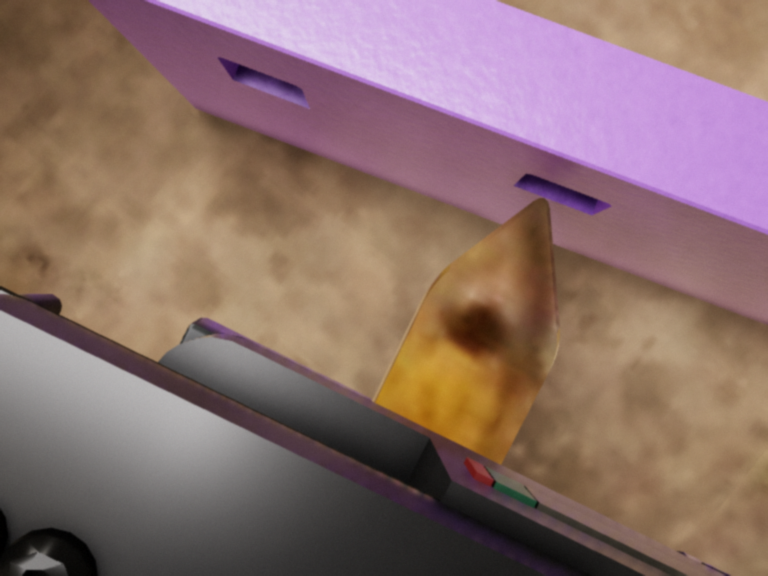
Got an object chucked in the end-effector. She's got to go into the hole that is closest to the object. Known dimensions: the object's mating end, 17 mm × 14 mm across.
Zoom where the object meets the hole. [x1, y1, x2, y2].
[290, 90, 640, 440]
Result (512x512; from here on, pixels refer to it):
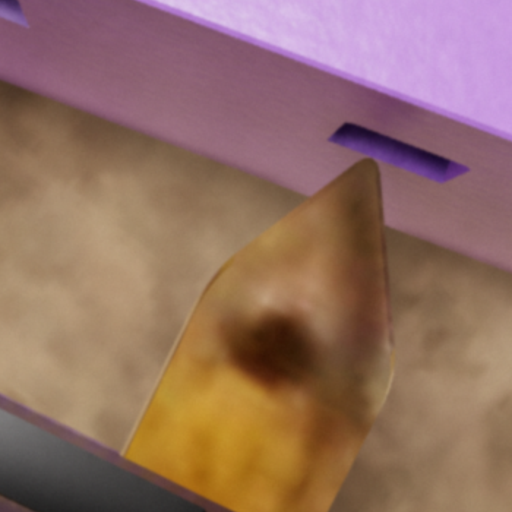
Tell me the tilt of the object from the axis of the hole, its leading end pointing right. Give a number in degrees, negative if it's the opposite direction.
4
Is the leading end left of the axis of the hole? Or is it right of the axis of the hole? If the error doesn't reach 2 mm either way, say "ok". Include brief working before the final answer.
Leading end at (361, 169), hole at (396, 153)
Gap along the axis ≈ 3.5 mm
Pushed straight in, it lands at (370, 146)
Its miss has a component of 26.9 px left
Scale that way ≈ 7.0 px/mm
Offset = 26.9 / 7.0 = 3.8 mm
=> left
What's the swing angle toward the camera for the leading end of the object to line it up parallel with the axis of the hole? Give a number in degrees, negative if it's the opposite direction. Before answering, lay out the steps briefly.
If it were straight, the object would be seen about 78° from end-on
It's seen about 71° from end-on
Its rear end leans 78 - 71 = 7° toward the camera, so its leading end points away from the camera
=> 7
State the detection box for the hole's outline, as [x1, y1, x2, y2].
[327, 120, 473, 183]
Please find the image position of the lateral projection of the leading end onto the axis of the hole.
(387, 176)
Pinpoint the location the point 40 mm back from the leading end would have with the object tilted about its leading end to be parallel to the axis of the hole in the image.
(264, 426)
